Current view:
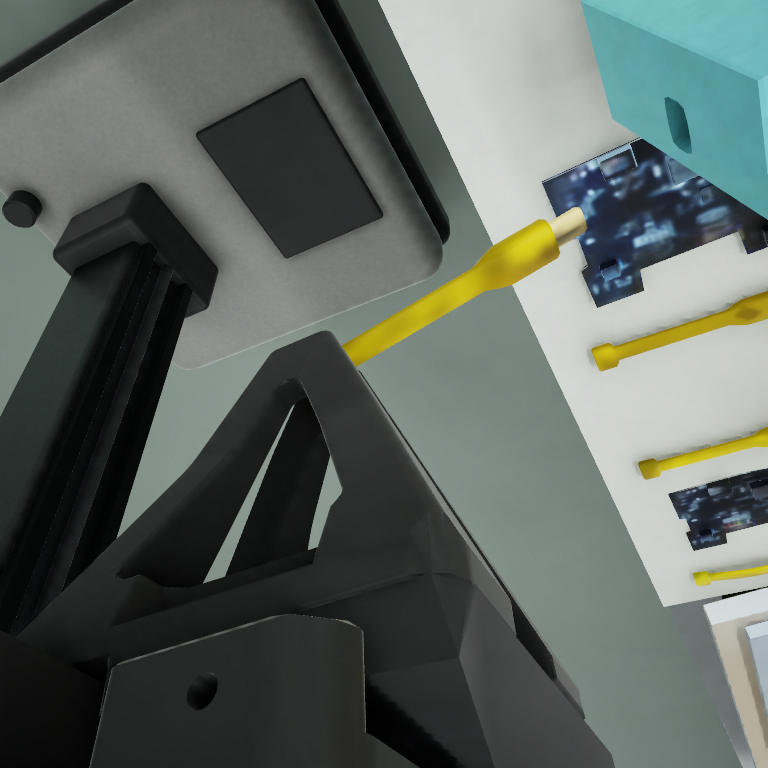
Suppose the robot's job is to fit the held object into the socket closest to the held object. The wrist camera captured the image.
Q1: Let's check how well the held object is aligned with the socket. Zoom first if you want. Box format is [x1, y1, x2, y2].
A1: [388, 30, 768, 410]
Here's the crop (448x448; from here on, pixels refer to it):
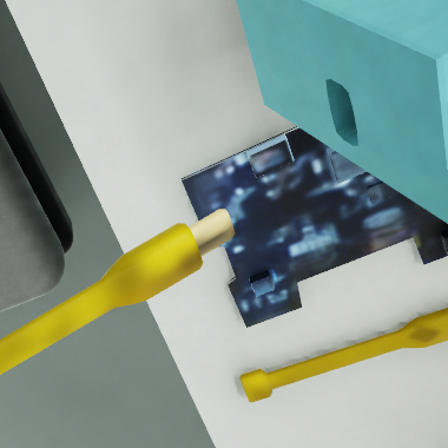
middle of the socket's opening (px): (342, 113)
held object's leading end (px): (229, 221)
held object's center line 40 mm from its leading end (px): (26, 341)
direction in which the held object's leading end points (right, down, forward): [0.86, -0.50, -0.11]
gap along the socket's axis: 22.6 mm
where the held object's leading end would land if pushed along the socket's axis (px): (347, 148)
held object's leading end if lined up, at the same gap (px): (219, 189)
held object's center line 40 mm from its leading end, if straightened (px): (29, 345)
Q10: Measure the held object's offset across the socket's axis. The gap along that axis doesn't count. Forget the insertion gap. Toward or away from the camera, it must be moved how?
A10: Toward the camera
